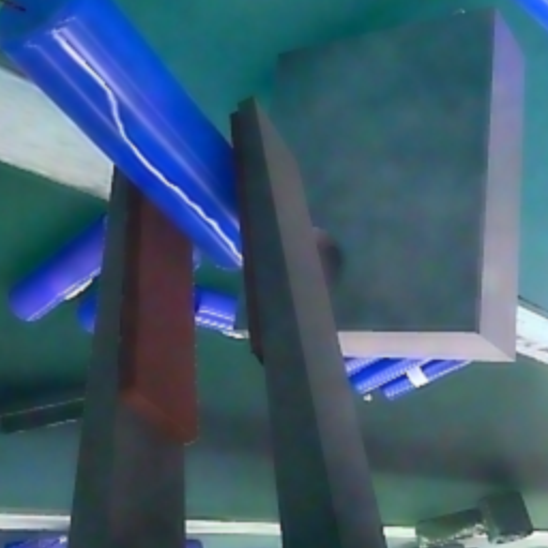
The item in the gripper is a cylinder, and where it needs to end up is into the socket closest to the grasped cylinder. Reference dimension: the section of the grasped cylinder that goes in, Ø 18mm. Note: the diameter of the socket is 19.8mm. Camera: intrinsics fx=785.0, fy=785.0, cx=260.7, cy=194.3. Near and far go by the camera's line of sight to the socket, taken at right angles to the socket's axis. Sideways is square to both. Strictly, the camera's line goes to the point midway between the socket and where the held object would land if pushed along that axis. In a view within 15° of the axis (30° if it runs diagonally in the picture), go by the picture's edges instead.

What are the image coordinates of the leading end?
(246, 234)
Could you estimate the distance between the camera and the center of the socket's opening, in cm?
18.6 cm
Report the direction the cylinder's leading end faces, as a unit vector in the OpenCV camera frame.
[0.46, 0.56, 0.69]
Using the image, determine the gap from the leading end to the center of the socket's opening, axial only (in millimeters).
26.7 mm
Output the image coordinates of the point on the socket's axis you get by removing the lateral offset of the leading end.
(240, 226)
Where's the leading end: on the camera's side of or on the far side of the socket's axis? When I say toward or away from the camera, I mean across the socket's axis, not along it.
camera's side
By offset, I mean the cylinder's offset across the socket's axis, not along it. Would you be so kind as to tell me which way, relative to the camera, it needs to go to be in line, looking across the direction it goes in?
Away from the camera
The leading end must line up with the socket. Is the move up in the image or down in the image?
up
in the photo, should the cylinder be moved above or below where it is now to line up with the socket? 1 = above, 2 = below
1
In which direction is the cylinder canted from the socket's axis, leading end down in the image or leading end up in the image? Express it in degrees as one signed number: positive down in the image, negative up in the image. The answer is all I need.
+11
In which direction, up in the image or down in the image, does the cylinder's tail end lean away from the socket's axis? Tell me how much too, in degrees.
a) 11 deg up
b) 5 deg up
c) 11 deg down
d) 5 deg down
a
